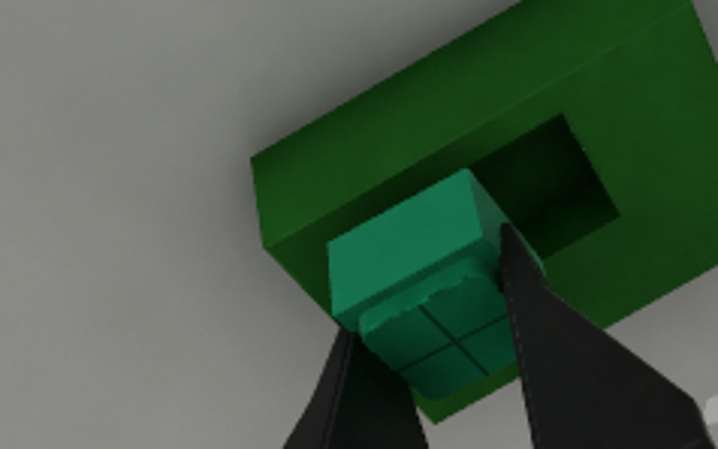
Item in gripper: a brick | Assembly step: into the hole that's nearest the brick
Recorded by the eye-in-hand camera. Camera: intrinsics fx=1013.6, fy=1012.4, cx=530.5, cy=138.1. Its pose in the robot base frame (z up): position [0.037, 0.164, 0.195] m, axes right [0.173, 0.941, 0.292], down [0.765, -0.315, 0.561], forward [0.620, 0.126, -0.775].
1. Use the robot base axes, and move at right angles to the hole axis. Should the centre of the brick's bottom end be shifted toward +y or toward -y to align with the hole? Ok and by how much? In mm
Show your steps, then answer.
Move to the right ≈ 20.0 mm, along [-0.08, 1.00, 0.00]
Move further from the camera ≈ 7.6 mm, along [1.00, 0.08, 0.00]
y: 20.0 × 1.0 + 7.6 × 0.08 = 20.6 mm
Final answer: +y, 20.6 mm
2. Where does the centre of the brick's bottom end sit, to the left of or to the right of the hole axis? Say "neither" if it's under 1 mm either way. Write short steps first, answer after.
Leading end at (438, 251), hole at (523, 206)
Gap along the axis ≈ 11.1 mm
Pushed straight in, it lands at (426, 217)
Its miss has a component of 93.8 px to the left
Scale that way ≈ 4.68 px/mm
Offset = 93.8 / 4.68 = 20.0 mm
Final answer: Left
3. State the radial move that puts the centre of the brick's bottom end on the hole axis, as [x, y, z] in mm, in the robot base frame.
[6.0, 20.6, 0.0]
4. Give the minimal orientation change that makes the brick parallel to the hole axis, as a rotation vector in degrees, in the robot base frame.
[-6, -2, 0]
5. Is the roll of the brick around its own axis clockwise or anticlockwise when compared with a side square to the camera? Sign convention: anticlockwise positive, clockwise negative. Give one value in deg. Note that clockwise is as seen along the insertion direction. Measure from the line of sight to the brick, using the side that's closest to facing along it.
23
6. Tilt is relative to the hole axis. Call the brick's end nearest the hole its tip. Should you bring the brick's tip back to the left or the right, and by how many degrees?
The left, 6°
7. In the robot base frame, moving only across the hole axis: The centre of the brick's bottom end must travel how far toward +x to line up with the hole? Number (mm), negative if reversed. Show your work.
Move to the right ≈ 20.0 mm, along [-0.08, 1.00, 0.00]
Move further from the camera ≈ 7.6 mm, along [1.00, 0.08, 0.00]
x: 20.0 × -0.08 + 7.6 × 1.0 = 6.0 mm
Final answer: 6.0
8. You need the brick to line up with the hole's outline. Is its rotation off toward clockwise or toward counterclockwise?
It's off toward counterclockwise.
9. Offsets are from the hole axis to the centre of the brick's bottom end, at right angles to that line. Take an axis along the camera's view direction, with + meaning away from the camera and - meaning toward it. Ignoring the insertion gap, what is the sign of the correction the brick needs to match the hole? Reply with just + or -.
+
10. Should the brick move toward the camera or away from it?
away
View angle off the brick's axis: 45°
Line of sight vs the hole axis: 42°
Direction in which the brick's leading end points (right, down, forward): [-0.20, -0.61, 0.76]
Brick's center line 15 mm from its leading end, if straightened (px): (455, 302)
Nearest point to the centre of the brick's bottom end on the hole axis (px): (538, 238)
